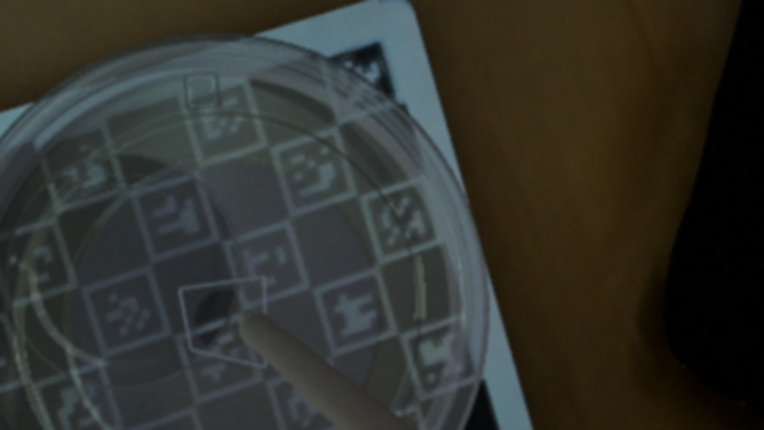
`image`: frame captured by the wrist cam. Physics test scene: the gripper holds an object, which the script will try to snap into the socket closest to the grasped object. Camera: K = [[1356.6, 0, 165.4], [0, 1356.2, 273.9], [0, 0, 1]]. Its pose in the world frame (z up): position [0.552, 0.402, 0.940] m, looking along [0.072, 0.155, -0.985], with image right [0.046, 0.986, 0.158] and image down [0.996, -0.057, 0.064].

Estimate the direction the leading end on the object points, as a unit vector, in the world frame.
[-0.04, 0.05, -1.00]

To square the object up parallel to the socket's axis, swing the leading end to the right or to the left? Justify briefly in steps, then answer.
Leading end at (256, 328)
50 mm back along its center line: (319, 382)
If it were straight, that would be at (336, 365)
The difference has a component of 16.5 px to the left
At about 6.91 px/mm, that's 16.5 / 6.91 = 2.4 mm
Its rear end leans asin(2.4 / 50) = 3° that way, so its leading end points to the right
=> left

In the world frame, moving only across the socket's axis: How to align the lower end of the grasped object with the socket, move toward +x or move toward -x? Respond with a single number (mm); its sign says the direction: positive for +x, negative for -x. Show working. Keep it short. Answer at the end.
Move to the right ≈ -3.5 mm, along [0.05, 1.00, 0.00]
Move toward the bottom of the picture ≈ -1.3 mm, along [1.00, -0.05, 0.00]
x: -3.5 × 0.05 + -1.3 × 1.0 = -1.5 mm
=> -1.5

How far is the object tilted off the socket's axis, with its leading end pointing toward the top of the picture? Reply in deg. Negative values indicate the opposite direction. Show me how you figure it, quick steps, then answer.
Leading end at (256, 328)
50 mm back along its center line: (319, 382)
If it were straight, that would be at (336, 365)
The difference has a component of 16.2 px toward the bottom of the picture
At about 7.08 px/mm, that's 16.2 / 7.08 = 2.3 mm
Its rear end leans asin(2.3 / 50) = 3° that way, so its leading end points toward the top of the picture
=> 3

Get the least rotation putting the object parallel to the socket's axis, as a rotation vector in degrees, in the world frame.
[-3, -2, 0]

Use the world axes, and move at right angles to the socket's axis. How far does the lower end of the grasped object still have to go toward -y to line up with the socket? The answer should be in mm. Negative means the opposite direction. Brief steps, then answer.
Move to the right ≈ -3.5 mm, along [0.05, 1.00, 0.00]
Move toward the bottom of the picture ≈ -1.3 mm, along [1.00, -0.05, 0.00]
y: -3.5 × 1.0 + -1.3 × -0.05 = -3.4 mm
=> 3.4

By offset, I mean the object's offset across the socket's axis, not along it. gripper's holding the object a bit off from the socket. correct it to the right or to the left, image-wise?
to the left

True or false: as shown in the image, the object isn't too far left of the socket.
True

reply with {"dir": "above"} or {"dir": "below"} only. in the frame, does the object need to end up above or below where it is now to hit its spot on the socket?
{"dir": "above"}

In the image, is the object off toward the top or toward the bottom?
Bottom

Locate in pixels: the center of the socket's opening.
(234, 320)

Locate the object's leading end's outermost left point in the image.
(239, 329)

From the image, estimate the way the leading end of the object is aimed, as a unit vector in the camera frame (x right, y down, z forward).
[-0.11, -0.11, 0.99]

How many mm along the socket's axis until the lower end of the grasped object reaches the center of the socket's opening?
Hard to tell when looking along the axis: roughly 0 to 16 mm. A side view would help.

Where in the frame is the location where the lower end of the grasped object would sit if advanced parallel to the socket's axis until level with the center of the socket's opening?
(253, 327)

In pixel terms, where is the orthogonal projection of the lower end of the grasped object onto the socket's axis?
(237, 321)
